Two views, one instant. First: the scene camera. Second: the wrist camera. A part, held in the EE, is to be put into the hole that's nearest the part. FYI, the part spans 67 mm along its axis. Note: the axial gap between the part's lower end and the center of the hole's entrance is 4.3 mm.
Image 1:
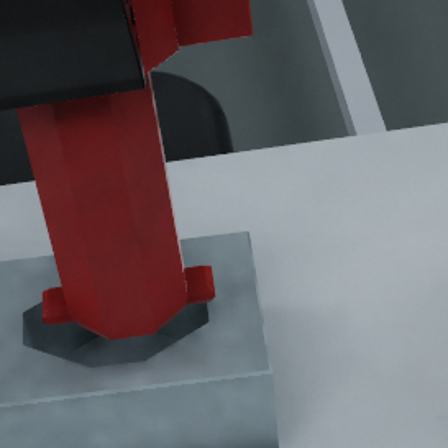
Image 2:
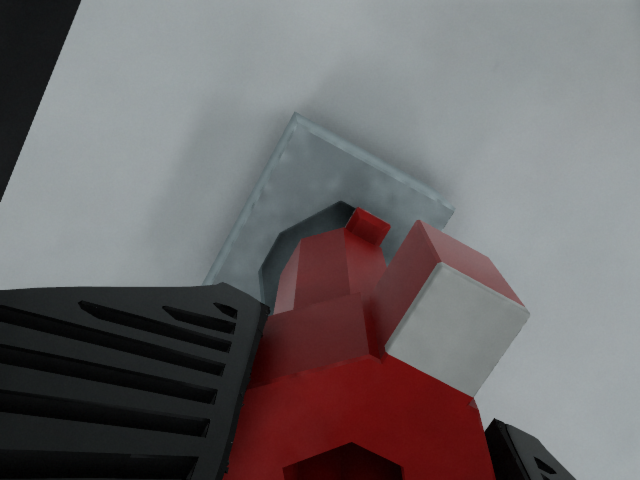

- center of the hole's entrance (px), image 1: (115, 317)
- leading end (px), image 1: (130, 304)
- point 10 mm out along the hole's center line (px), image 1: (107, 274)
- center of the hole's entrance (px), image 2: (318, 277)
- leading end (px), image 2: (336, 275)
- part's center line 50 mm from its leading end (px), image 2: (343, 410)
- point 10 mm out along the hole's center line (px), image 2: (322, 295)
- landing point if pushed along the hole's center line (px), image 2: (334, 268)
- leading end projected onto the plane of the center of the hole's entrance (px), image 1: (133, 322)
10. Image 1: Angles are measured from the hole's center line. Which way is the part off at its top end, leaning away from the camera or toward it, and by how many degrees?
Away from the camera, 4°
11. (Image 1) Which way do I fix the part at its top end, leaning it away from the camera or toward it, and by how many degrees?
Toward the camera, 4°
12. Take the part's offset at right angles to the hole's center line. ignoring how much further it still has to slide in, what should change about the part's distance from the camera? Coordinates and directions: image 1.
make it farther
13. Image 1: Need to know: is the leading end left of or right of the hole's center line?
right
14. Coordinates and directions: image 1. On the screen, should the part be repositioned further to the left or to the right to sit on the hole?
It should be repositioned further to the left.
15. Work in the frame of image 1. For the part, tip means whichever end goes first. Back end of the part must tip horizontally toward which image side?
Right
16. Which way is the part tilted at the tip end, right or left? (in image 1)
Right
